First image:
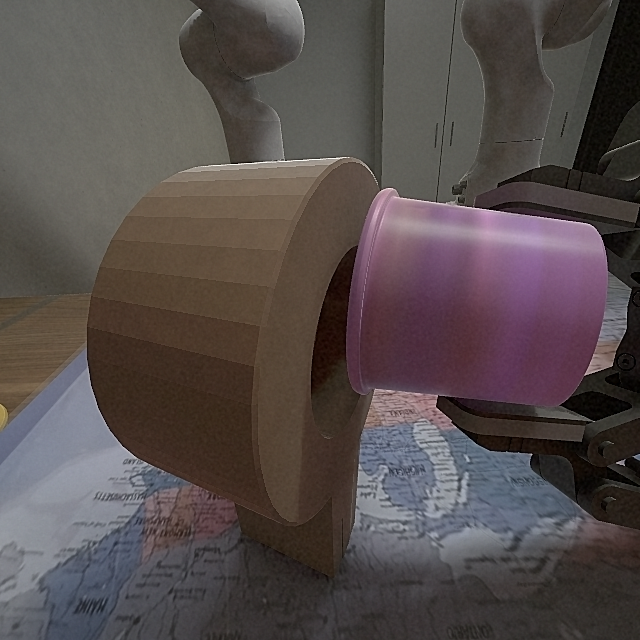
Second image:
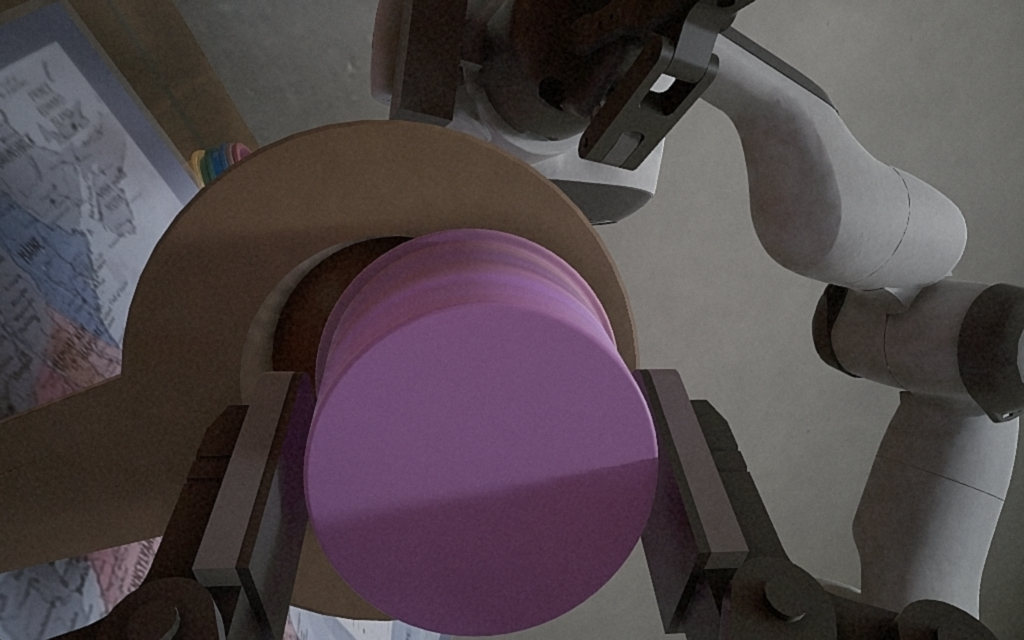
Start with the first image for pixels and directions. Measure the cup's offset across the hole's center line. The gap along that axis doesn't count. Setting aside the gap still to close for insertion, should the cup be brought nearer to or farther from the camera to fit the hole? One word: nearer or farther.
farther
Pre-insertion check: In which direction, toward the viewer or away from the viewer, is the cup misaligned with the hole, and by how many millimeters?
Toward the viewer, 3.7 mm
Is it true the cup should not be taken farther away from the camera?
No
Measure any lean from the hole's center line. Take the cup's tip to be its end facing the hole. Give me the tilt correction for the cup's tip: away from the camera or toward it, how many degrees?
Away from the camera, 3°
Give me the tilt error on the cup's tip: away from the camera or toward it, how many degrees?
Toward the camera, 3°
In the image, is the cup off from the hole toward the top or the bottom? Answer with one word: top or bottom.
top
